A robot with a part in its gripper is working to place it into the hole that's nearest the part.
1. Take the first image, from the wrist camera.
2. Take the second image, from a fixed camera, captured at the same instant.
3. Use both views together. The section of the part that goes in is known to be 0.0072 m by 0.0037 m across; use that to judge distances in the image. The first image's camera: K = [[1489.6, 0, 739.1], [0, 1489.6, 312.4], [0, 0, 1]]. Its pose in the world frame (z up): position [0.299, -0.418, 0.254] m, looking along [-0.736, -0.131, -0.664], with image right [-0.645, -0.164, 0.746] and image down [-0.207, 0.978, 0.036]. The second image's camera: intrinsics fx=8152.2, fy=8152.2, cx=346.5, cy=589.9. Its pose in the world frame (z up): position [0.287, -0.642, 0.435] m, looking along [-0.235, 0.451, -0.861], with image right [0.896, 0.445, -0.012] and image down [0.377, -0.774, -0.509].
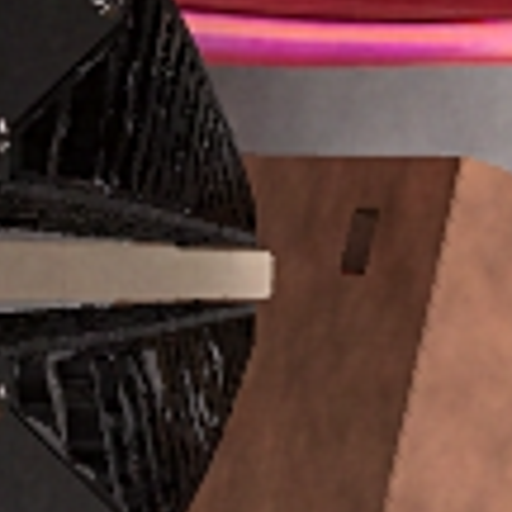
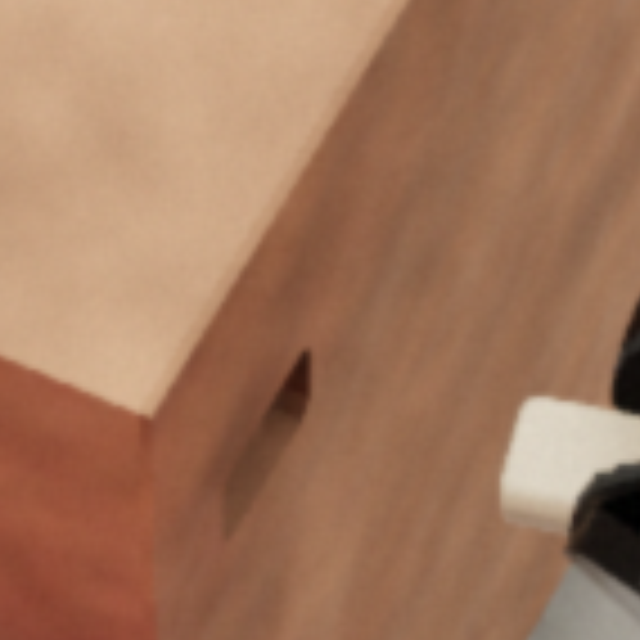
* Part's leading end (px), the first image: [266, 274]
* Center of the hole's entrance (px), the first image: [359, 241]
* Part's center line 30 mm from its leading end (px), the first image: [50, 271]
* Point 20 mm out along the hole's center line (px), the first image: [233, 204]
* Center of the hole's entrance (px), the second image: [266, 446]
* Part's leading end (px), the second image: [510, 458]
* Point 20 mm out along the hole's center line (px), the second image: [613, 591]
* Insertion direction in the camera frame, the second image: [-0.90, -0.38, 0.24]
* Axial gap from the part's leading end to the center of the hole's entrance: 10.6 mm
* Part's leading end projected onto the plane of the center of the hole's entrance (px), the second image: [330, 383]
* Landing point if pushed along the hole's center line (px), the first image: [331, 291]

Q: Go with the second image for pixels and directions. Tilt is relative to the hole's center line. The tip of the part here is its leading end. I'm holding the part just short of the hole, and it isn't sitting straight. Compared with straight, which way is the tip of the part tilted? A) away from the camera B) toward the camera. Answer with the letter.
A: B

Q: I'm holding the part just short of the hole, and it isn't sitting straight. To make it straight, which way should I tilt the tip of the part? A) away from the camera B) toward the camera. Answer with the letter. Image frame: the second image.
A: A

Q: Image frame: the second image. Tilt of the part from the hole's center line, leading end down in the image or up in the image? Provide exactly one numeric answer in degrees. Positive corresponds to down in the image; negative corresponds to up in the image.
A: 11

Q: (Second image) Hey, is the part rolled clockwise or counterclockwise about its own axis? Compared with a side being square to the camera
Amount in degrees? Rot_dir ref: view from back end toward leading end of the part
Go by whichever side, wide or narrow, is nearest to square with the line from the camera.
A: Clockwise, 32°

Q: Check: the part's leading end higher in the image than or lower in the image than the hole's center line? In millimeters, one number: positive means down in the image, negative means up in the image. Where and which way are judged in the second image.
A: -4.3

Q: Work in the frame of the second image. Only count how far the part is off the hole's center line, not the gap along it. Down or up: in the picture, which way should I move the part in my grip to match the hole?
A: down

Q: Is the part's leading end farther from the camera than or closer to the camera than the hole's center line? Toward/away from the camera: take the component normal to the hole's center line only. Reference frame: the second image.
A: Farther

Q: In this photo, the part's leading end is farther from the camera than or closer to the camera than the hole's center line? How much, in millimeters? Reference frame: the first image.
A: Farther, 3.4 mm

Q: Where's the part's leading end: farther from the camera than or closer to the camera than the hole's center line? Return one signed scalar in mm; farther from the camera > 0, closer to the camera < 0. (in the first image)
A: 3.4

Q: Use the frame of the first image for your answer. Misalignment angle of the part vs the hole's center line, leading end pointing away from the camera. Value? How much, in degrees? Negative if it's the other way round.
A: 3
